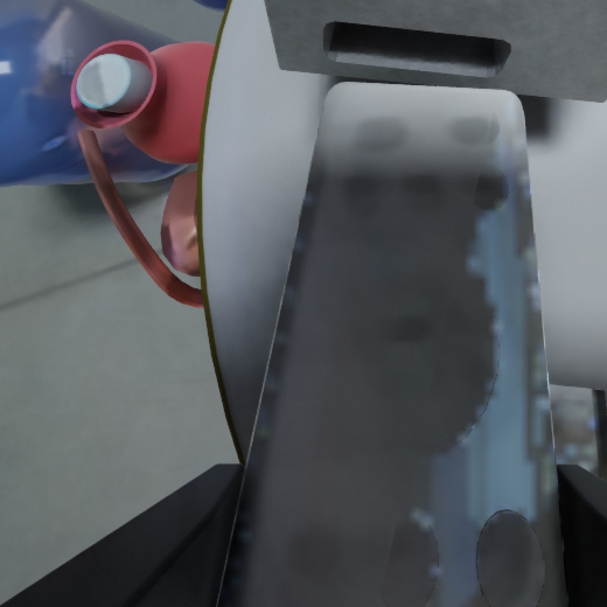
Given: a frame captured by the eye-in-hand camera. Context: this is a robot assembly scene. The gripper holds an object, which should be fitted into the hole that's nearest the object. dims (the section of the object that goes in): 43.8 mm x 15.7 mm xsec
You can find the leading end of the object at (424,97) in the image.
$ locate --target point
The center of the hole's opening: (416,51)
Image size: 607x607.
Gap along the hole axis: 11.9 mm
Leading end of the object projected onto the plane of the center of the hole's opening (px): (427,55)
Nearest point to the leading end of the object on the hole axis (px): (413,93)
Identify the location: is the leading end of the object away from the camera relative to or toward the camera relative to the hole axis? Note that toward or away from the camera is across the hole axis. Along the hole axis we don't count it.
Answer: Away
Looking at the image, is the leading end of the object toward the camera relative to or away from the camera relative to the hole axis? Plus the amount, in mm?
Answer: Away, 1.5 mm
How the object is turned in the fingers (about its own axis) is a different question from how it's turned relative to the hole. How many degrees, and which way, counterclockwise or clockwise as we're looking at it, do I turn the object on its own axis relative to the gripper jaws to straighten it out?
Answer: 4.9 degrees clockwise
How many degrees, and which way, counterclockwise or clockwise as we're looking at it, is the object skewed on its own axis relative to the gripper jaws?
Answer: 4.9 degrees counterclockwise
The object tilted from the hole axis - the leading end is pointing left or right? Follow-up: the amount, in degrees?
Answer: Right, 0.3°
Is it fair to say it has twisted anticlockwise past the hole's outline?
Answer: Yes
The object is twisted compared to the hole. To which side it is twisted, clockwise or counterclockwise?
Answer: Counterclockwise
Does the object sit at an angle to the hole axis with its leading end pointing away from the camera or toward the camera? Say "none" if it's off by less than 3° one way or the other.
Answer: none
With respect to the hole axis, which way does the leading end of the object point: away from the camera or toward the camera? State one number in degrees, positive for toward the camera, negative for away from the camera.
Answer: -0.9
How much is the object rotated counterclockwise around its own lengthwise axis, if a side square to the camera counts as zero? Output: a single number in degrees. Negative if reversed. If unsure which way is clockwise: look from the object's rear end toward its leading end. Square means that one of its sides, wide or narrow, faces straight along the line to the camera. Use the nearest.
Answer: 1.0
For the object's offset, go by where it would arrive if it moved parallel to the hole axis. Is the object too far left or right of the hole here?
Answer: right
